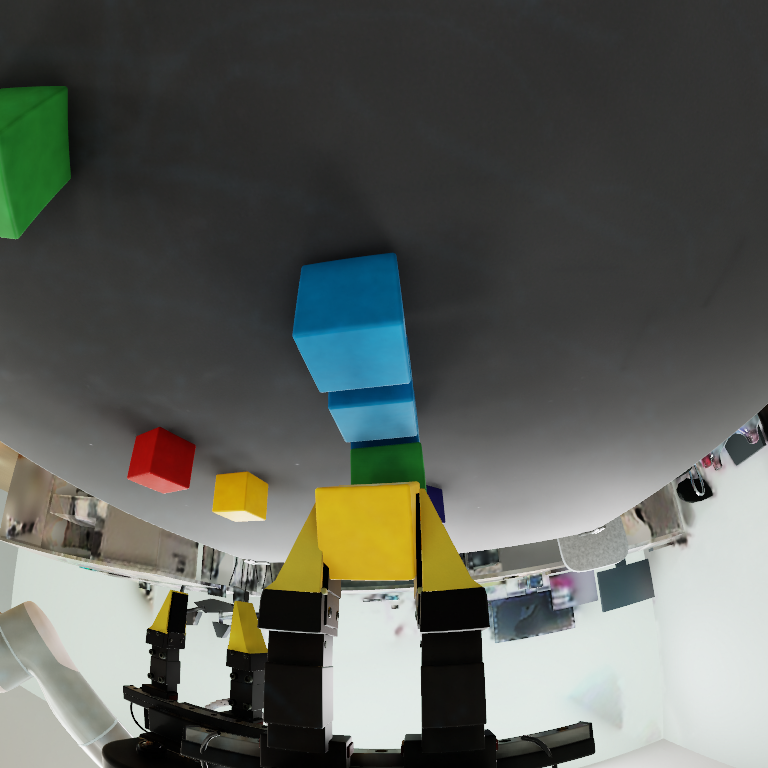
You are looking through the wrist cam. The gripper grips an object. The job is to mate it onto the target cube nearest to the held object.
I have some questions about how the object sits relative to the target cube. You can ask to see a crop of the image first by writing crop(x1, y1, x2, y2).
crop(220, 340, 550, 670)
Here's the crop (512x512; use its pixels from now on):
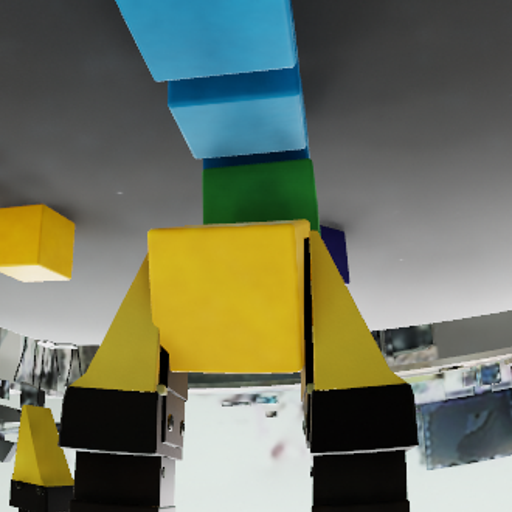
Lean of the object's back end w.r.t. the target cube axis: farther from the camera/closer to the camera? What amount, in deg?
20° farther
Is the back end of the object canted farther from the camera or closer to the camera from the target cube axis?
farther
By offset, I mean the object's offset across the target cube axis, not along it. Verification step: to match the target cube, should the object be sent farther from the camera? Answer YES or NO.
YES
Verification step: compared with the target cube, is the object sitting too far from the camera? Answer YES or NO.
NO
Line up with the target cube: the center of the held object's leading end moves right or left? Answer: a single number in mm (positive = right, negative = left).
3
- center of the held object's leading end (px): [234, 224]
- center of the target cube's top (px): [242, 130]
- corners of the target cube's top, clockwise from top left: [165, 106], [301, 92], [307, 150], [193, 160]
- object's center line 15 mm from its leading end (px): [238, 291]
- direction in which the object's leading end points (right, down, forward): [-0.06, -0.97, 0.23]
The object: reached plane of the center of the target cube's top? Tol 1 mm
no
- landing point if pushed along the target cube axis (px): [231, 124]
